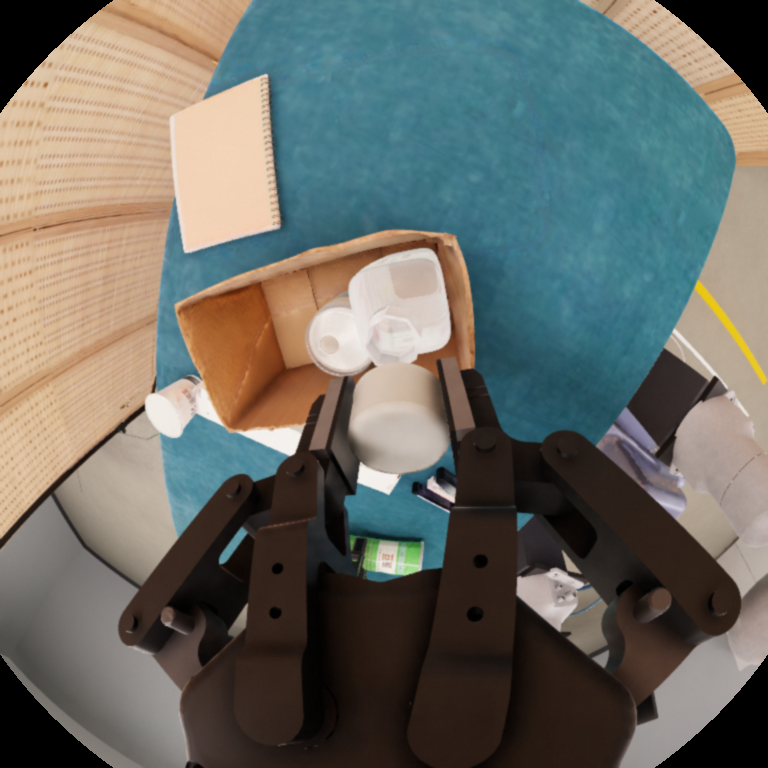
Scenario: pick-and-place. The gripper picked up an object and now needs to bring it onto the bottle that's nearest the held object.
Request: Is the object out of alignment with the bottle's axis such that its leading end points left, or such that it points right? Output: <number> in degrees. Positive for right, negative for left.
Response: -7
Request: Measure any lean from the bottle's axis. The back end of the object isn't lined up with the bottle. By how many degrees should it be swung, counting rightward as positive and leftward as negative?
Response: -7°
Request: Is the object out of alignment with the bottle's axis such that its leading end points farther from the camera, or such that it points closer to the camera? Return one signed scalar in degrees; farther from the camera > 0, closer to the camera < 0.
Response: -8
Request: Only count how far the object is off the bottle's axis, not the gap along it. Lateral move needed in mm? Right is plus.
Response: -9 mm
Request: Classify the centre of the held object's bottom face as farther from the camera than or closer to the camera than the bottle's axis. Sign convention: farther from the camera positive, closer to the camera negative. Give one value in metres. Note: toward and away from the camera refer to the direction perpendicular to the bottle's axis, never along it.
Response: 0.006
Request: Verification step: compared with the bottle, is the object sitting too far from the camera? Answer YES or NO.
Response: YES
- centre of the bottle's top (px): [391, 343]
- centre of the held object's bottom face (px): [399, 400]
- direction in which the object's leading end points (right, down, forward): [0.04, -0.60, 0.80]
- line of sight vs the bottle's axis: 21 degrees
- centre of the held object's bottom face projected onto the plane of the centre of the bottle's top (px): [406, 361]
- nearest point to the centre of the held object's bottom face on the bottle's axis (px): [379, 378]
